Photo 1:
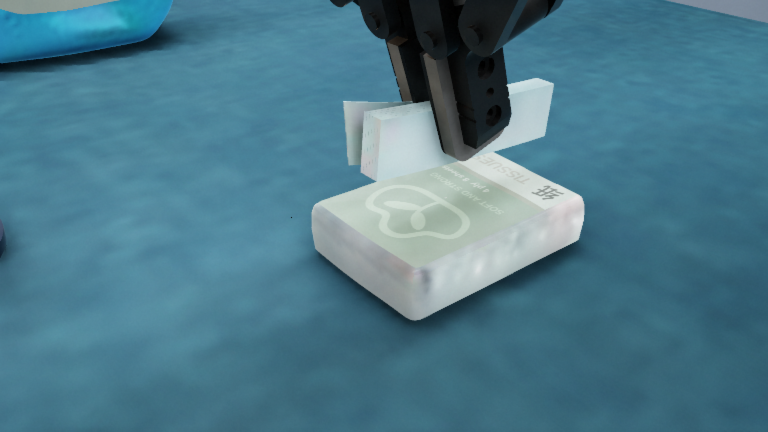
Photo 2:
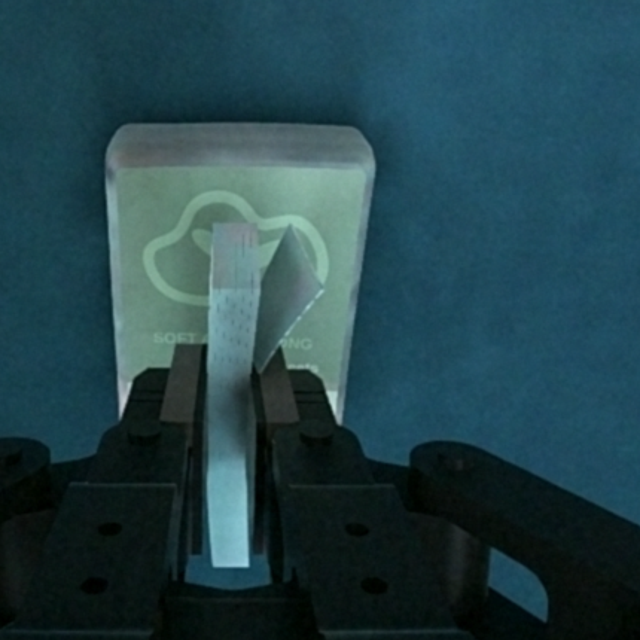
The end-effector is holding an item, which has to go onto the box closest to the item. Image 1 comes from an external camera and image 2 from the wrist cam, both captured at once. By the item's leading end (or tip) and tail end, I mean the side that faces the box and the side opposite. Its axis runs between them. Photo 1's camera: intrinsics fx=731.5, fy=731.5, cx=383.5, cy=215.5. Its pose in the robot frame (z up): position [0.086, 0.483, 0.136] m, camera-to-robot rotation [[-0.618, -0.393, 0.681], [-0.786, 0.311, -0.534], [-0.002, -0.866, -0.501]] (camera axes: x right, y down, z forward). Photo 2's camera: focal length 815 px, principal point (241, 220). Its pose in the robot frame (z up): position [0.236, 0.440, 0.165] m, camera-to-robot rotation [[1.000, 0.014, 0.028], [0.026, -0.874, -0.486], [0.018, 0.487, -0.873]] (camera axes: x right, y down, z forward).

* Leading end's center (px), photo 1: (457, 151)
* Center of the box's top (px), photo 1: (450, 196)
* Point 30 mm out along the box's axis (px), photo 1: (454, 111)
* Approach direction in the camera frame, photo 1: [0.00, 0.87, 0.50]
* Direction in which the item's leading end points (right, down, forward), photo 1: [-0.06, 0.89, 0.45]
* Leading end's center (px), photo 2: (238, 373)
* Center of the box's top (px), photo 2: (236, 319)
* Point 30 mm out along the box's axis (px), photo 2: (238, 414)
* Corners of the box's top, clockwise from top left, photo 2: (112, 164), (367, 168), (336, 444), (128, 443)
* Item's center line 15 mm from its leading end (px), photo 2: (239, 430)
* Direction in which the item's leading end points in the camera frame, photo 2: [-0.02, -0.56, 0.83]
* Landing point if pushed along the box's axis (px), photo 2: (237, 327)
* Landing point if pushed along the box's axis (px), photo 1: (455, 194)
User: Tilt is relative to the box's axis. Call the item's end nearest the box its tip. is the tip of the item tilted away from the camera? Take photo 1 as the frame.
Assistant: no
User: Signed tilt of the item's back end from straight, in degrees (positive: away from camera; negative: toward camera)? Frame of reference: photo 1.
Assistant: +4°
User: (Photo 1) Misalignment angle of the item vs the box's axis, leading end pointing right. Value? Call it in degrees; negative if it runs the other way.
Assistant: -3
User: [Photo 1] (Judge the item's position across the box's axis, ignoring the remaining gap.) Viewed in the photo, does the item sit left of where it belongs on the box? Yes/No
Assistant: No
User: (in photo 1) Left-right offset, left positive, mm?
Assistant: -1.5 mm
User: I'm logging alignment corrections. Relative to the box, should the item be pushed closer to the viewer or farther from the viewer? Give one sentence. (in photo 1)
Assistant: It should be pushed closer to the viewer.
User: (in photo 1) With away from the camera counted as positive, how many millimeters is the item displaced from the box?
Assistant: 1.8 mm
